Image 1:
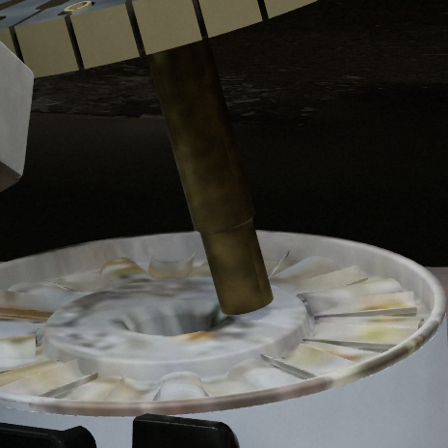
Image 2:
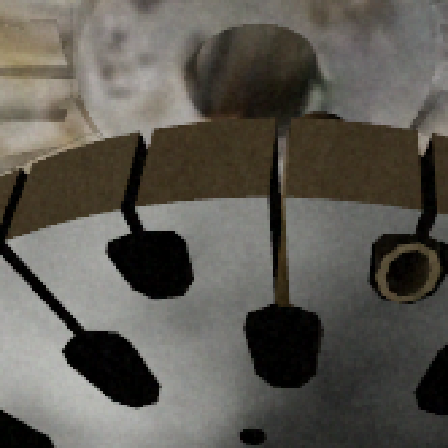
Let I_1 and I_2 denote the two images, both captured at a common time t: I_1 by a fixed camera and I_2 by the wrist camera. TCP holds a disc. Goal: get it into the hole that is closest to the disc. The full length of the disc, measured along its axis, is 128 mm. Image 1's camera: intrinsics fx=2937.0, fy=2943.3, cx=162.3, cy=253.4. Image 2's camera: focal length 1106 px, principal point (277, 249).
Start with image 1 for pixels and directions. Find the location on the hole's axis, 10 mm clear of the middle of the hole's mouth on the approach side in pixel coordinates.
(172, 278)

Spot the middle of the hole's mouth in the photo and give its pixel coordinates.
(175, 317)

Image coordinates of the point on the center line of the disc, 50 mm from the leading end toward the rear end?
(195, 110)

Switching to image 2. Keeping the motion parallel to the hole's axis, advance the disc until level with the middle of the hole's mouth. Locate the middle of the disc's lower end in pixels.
(319, 130)

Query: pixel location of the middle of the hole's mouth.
(256, 80)

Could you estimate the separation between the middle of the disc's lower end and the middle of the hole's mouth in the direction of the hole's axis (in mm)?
2.2 mm

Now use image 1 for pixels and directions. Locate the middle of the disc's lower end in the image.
(247, 305)

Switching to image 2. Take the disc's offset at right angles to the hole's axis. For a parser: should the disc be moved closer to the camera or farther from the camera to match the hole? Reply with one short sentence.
It should be moved closer to the camera.

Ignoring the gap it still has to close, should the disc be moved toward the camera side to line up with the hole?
Yes

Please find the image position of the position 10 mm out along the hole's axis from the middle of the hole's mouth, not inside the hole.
(258, 120)

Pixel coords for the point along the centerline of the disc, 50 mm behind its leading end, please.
(308, 337)

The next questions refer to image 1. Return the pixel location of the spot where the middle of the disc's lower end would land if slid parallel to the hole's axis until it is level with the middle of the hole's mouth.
(248, 314)

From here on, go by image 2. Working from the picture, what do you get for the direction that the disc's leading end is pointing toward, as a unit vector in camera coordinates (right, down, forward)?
[0.06, -0.68, 0.73]

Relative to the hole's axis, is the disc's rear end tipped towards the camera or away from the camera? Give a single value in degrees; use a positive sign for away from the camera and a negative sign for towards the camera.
-9.5

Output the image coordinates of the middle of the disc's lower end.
(320, 139)

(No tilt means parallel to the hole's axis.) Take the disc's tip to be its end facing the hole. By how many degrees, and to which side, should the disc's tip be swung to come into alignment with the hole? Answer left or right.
5.7 degrees, left

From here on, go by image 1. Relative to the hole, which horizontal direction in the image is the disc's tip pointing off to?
Right

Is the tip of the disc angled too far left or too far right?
Too far right

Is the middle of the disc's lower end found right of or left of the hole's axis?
right

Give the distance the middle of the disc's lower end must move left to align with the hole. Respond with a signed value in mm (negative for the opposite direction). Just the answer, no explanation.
17.9
